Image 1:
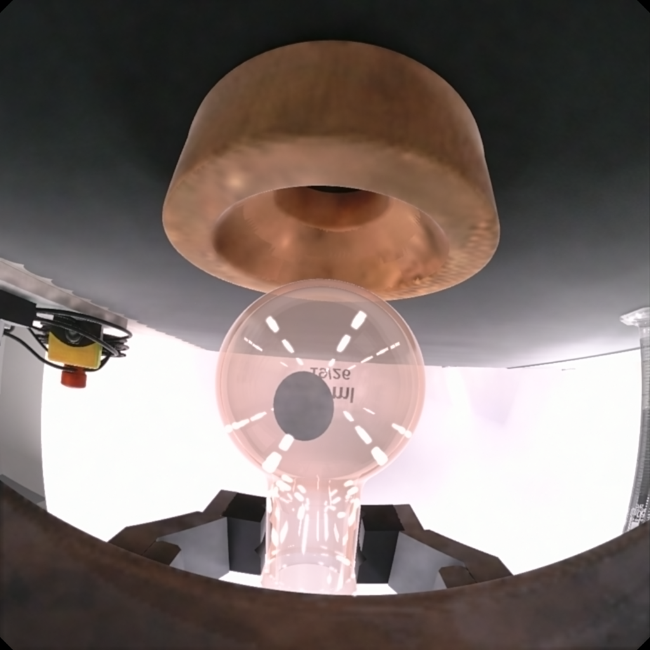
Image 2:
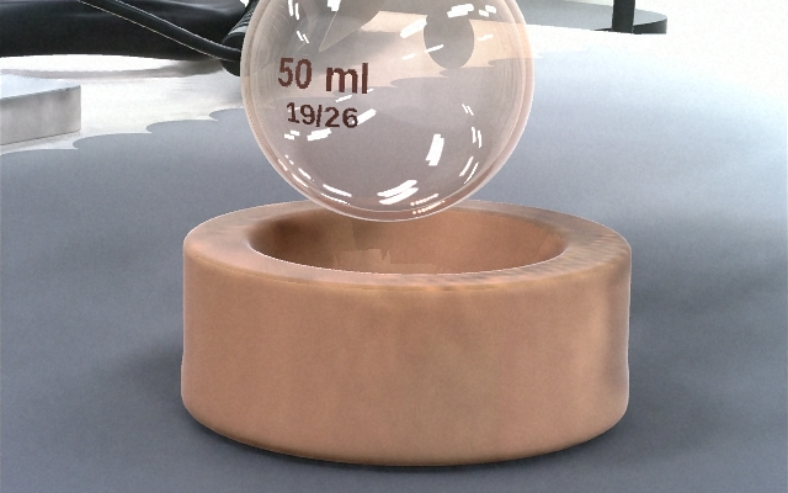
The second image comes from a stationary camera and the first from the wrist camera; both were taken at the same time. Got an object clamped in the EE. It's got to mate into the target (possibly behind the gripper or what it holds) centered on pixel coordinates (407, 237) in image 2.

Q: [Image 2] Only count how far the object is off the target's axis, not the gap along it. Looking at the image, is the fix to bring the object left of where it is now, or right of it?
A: The fix is to bring it right.
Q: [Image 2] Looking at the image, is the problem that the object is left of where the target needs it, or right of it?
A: It's left of it.
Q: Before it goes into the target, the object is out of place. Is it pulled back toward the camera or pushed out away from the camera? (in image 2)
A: Pulled back
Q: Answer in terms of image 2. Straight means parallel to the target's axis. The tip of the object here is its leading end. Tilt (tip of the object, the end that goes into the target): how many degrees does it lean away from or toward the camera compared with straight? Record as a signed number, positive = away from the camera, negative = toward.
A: 1.8°
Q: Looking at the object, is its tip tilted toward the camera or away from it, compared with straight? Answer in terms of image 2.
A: away
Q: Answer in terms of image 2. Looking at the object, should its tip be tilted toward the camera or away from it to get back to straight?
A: toward
